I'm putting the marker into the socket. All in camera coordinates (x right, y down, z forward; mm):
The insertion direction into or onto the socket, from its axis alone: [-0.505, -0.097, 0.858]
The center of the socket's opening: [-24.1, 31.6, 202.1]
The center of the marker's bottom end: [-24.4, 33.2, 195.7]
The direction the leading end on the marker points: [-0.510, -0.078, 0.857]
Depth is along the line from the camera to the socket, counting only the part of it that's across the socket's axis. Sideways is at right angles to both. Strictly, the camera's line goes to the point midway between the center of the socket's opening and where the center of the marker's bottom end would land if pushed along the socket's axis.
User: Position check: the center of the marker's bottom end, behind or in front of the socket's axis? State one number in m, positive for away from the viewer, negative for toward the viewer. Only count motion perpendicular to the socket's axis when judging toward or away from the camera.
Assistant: -0.0024

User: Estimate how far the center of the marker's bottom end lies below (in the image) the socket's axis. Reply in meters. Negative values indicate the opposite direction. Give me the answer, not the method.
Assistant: 0.0028

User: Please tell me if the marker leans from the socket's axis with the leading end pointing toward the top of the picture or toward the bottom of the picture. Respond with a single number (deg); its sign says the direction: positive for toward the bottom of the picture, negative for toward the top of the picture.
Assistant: 1
